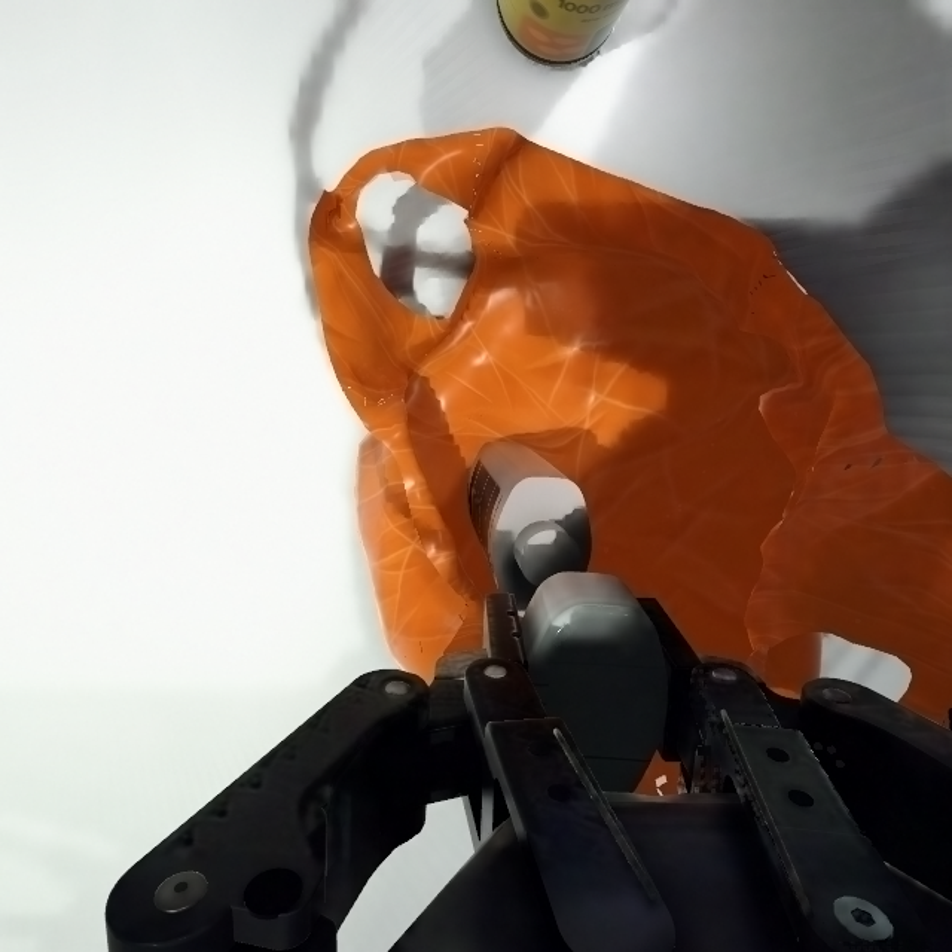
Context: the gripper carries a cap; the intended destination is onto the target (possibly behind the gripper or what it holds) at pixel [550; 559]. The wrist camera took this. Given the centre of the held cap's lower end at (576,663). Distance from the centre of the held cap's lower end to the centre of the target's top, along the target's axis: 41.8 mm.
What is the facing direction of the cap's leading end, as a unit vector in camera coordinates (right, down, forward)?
[-0.03, -0.20, 0.98]

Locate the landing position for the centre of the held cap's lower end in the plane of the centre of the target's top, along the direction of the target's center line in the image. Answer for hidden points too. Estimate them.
(541,600)

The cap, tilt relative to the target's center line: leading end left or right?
Right

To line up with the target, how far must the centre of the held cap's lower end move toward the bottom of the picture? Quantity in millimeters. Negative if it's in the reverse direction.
-12

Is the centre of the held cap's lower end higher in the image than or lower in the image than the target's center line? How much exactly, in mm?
12 mm lower

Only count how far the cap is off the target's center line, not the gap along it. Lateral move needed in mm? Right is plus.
3 mm

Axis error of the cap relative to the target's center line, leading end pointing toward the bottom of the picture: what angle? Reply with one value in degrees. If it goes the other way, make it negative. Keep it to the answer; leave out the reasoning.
-2

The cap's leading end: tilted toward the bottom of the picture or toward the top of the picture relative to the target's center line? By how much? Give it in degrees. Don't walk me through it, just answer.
2 degrees up
